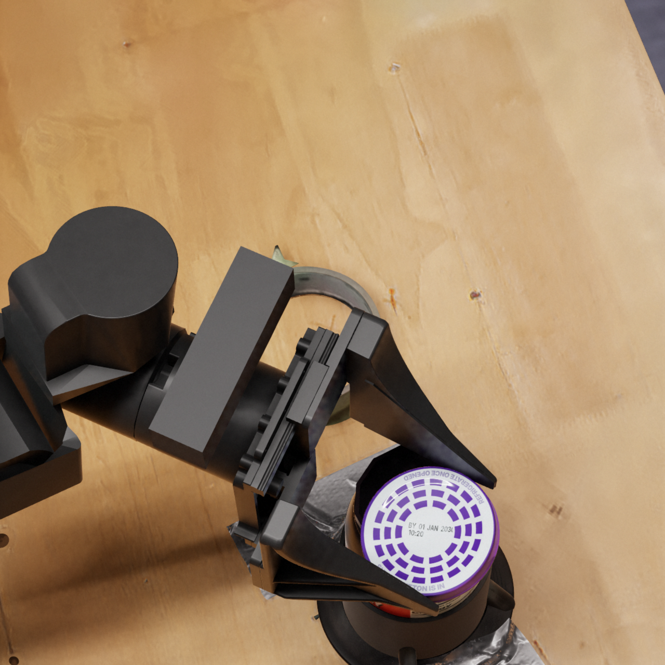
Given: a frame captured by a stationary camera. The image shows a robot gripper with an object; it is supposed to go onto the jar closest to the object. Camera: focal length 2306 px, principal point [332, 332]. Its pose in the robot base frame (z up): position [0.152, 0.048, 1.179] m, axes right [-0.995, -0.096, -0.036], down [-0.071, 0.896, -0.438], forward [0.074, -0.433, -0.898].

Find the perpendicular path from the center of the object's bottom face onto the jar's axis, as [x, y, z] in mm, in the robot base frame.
[9.1, -22.1, 0.0]
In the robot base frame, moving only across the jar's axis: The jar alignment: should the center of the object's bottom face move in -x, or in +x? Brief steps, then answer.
Move right ≈ -7.3 mm, along [-1.00, -0.08, 0.00]
Move away from the camera ≈ 22.8 mm, along [0.08, -1.00, 0.00]
x: -7.3 × -1.0 + 22.8 × 0.08 = 9.1 mm
Answer: +x
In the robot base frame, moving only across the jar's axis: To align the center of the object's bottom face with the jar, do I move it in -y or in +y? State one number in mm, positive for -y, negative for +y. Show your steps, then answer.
Move right ≈ -7.3 mm, along [-1.00, -0.08, 0.00]
Move away from the camera ≈ 22.8 mm, along [0.08, -1.00, 0.00]
y: -7.3 × -0.08 + 22.8 × -1.0 = -22.2 mm
Answer: 22.2
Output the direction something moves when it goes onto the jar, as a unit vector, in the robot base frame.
[0.00, 0.00, -1.00]
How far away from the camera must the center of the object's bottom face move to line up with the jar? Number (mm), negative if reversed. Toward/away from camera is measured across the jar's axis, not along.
22.8
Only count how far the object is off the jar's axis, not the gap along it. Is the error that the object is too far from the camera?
No
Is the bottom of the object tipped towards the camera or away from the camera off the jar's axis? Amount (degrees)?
Away, 2°
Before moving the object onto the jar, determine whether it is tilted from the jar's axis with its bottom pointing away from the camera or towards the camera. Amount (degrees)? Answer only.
Away, 2°
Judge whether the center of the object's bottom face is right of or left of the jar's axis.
Right
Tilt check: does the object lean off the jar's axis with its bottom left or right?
Right
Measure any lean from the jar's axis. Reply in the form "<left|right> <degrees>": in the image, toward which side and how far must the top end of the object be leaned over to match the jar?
right 10
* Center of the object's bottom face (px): [430, 536]
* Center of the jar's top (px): [415, 500]
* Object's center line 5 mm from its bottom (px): [428, 533]
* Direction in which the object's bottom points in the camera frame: [0.21, 0.40, 0.89]
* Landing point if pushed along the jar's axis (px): [430, 544]
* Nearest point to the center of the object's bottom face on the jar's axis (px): [415, 492]
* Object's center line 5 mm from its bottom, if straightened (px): [430, 532]
